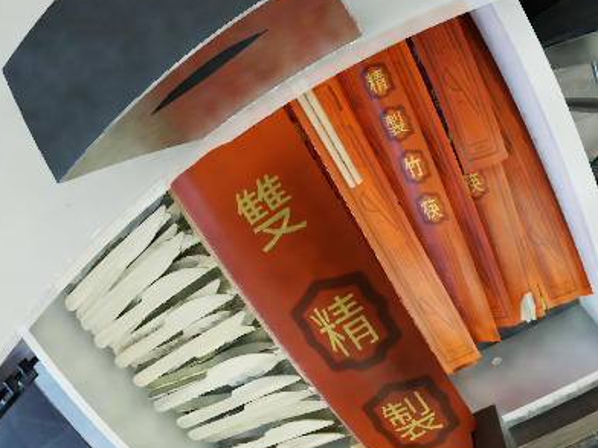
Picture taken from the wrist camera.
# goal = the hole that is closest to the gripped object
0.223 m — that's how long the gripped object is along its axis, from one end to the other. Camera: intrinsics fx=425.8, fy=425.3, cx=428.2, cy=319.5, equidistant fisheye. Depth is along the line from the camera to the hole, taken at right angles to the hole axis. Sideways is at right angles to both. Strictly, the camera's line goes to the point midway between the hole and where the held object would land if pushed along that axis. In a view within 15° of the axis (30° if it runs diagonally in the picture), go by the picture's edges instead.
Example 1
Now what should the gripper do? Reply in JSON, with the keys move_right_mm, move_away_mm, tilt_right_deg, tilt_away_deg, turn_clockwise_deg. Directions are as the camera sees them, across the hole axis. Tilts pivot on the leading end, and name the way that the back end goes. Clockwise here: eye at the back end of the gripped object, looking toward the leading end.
{"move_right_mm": 4.6, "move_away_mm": 3.3, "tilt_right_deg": 0, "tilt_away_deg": 3, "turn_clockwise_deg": 0}
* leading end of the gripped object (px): (219, 143)
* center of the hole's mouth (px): (205, 71)
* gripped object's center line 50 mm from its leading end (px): (357, 353)
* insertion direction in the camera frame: [-0.45, -0.77, -0.45]
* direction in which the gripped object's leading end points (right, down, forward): [-0.47, -0.78, -0.41]
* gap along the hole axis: 15.0 mm
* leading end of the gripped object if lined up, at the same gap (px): (241, 132)
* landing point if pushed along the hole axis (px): (182, 80)
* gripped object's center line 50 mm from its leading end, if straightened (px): (355, 349)
